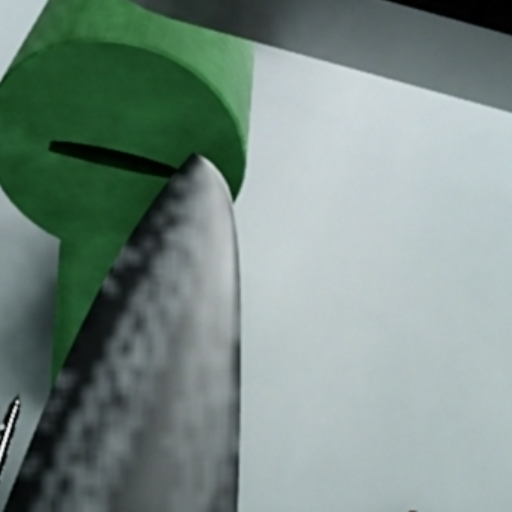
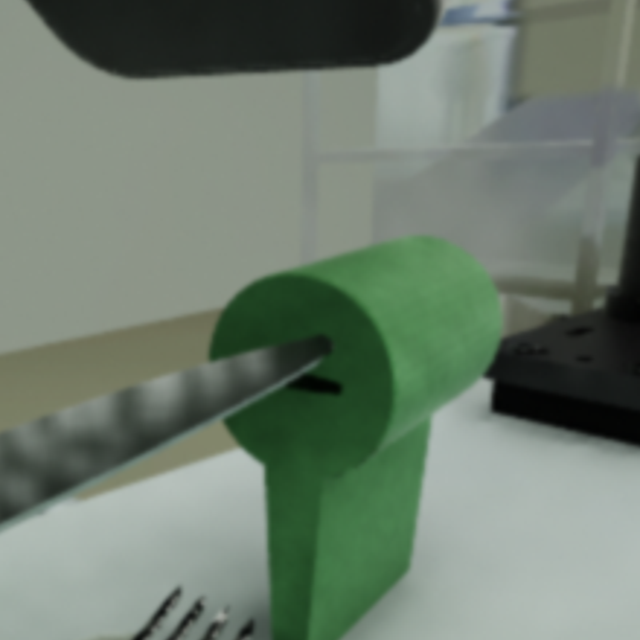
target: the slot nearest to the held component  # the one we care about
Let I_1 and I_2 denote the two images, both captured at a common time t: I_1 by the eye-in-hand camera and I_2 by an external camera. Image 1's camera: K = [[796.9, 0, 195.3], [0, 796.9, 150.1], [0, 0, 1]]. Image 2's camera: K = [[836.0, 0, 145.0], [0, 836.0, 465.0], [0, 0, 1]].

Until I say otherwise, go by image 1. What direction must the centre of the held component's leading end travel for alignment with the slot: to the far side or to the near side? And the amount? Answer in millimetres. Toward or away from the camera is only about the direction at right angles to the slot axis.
Far side, 11.1 mm

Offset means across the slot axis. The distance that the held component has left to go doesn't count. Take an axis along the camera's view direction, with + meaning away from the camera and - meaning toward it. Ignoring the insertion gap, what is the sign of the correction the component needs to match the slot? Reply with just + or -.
+

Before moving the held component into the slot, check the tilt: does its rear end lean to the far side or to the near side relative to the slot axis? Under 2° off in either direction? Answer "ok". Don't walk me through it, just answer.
ok

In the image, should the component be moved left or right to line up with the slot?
Left

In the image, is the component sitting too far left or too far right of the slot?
Right

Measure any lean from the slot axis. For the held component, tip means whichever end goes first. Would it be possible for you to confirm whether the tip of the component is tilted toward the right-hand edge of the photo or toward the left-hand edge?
It is tilted toward the right-hand edge.
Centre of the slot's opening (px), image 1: [113, 158]
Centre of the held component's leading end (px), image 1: [201, 157]
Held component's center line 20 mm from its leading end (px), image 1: [177, 275]
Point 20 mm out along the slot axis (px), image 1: [82, 258]
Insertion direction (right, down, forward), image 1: [0.10, -0.57, 0.81]
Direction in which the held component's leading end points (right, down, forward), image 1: [0.12, -0.58, 0.81]
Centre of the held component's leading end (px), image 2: [326, 337]
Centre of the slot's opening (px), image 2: [294, 380]
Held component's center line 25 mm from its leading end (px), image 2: [229, 379]
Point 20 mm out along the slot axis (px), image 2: [228, 412]
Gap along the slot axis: 10.3 mm
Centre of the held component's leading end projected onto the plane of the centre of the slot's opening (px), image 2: [357, 324]
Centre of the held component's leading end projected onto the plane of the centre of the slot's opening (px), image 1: [208, 111]
